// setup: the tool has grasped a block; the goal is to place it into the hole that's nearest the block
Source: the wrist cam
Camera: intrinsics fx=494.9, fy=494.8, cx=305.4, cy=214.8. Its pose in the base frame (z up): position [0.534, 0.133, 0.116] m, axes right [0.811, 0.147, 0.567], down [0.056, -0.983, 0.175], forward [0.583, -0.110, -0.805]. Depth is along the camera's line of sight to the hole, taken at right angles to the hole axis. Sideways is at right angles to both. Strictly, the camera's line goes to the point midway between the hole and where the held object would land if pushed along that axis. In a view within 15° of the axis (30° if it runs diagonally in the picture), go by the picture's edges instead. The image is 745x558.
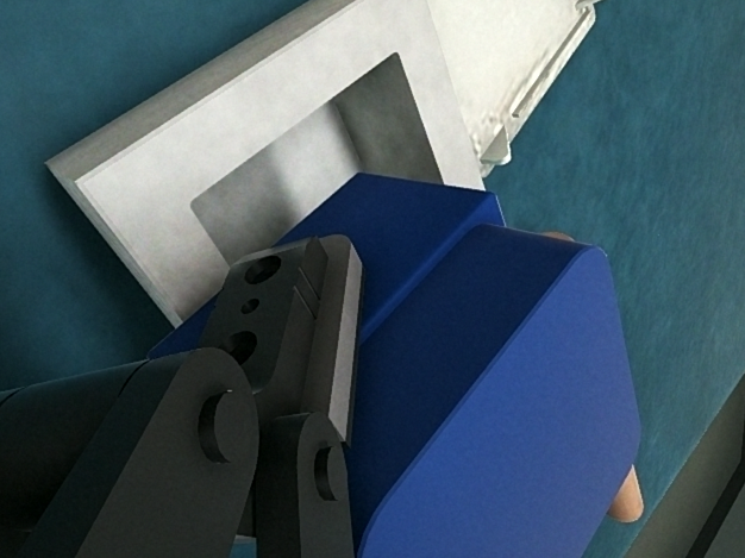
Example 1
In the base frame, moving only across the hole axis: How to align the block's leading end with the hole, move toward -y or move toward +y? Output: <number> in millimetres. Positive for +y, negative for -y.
+30
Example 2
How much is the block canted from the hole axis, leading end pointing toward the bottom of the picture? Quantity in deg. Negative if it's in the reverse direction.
+1
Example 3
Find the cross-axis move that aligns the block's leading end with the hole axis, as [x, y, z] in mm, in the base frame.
[6.6, 29.8, 0.0]
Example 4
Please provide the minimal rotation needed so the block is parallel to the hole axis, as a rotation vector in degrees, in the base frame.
[1, 0, 0]
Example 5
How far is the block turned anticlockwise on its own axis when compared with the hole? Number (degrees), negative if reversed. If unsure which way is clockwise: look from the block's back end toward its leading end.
0
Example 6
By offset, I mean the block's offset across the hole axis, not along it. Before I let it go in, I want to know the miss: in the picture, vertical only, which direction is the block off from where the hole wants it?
Down
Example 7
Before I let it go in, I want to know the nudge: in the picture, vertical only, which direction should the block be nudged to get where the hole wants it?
Up
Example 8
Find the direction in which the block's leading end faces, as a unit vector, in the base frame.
[0.00, -0.01, -1.00]
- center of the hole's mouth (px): (357, 230)
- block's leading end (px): (322, 347)
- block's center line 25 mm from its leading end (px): (394, 392)
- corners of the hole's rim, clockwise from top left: (187, 203), (397, 49), (466, 247), (318, 402)
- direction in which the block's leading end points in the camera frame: [-0.57, -0.16, 0.81]
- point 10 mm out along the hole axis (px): (384, 238)
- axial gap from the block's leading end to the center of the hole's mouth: 2 mm
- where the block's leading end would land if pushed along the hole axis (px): (318, 344)
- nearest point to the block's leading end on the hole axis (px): (361, 231)
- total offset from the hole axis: 31 mm
